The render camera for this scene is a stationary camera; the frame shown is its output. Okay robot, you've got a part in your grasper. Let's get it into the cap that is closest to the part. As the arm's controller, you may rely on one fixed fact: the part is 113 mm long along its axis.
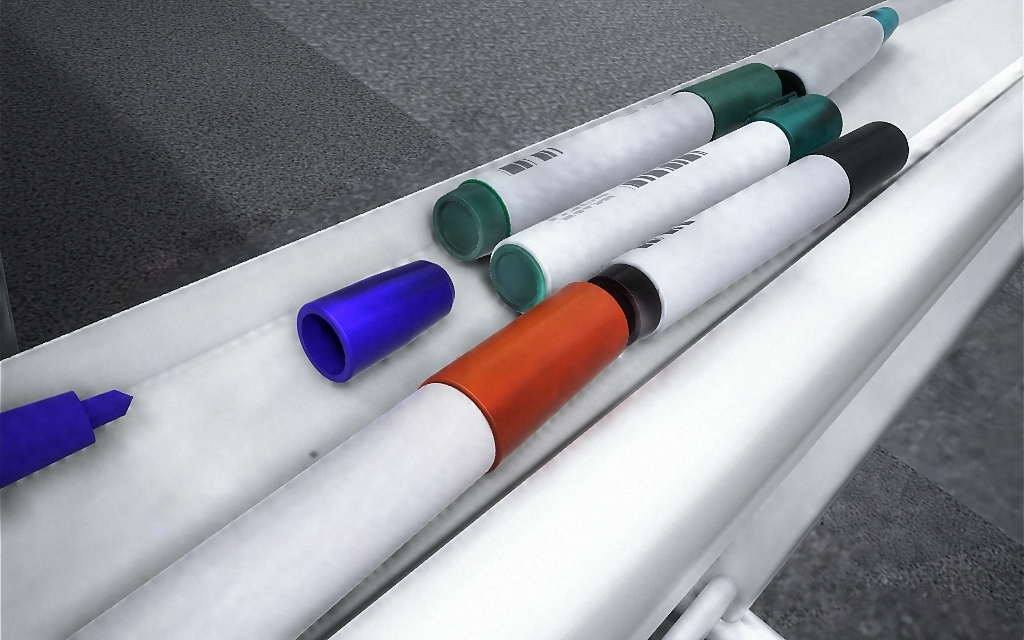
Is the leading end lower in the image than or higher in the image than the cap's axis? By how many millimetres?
6.0 mm higher

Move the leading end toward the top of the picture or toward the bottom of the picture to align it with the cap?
Down

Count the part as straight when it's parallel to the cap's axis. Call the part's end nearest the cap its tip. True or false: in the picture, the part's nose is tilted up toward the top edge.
False

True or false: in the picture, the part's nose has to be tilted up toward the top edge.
True

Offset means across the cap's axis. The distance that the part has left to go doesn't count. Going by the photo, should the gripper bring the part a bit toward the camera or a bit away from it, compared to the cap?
A bit away from the camera, 4.0 mm.

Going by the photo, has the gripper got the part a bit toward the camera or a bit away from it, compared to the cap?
A bit toward the camera, 4.0 mm.

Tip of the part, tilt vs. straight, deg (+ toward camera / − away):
7.4°

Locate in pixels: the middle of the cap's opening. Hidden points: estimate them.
(322, 344)

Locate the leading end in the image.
(133, 396)

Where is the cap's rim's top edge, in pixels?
(307, 314)

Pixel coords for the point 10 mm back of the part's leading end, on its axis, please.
(61, 425)

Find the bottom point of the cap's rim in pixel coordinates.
(338, 374)

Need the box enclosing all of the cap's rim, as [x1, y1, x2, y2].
[301, 313, 345, 375]

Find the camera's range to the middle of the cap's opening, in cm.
15.2 cm

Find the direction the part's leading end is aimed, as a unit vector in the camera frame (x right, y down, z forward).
[0.76, -0.35, 0.56]

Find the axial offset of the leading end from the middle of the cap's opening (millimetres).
33.3

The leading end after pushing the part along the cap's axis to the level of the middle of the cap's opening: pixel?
(317, 308)
